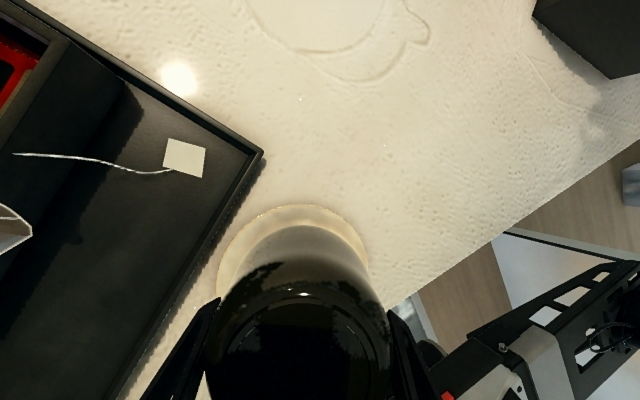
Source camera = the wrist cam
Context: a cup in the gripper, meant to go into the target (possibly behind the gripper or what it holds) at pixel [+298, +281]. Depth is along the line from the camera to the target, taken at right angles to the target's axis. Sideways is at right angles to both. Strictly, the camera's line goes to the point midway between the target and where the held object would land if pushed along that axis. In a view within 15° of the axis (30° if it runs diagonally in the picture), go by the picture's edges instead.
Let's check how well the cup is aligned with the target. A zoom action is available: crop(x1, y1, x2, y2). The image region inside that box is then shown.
crop(160, 130, 430, 400)
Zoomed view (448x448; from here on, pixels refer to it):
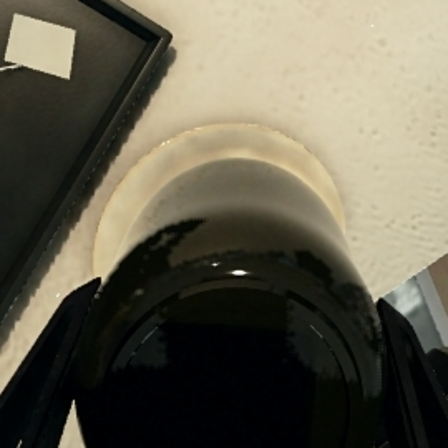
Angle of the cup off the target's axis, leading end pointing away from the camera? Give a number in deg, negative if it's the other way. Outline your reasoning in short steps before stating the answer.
Leading end at (236, 261)
50 mm back along its center line: (234, 319)
If it were straight, that would be at (272, 328)
The difference has a component of 25.7 px towards the camera
At about 2.82 px/mm, that's 25.7 / 2.82 = 9.1 mm
Its rear end leans asin(9.1 / 50) = 10° that way, so its leading end points away from the camera
=> 10
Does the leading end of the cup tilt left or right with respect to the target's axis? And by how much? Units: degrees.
Right, 10°
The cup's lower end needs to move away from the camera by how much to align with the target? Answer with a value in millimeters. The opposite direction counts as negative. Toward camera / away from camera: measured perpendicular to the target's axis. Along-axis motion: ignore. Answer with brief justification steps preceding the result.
Leading end at (236, 261), target at (229, 251)
Gap along the axis ≈ 14.3 mm
Pushed straight in, it lands at (228, 248)
Its miss has a component of 2.8 px towards the camera
Scale that way ≈ 2.04 px/mm
Offset = 2.8 / 2.04 = 1.4 mm
=> 1.4
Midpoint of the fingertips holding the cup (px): (237, 302)
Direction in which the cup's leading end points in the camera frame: [-0.06, -0.03, 1.00]
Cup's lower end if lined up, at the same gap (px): (237, 264)
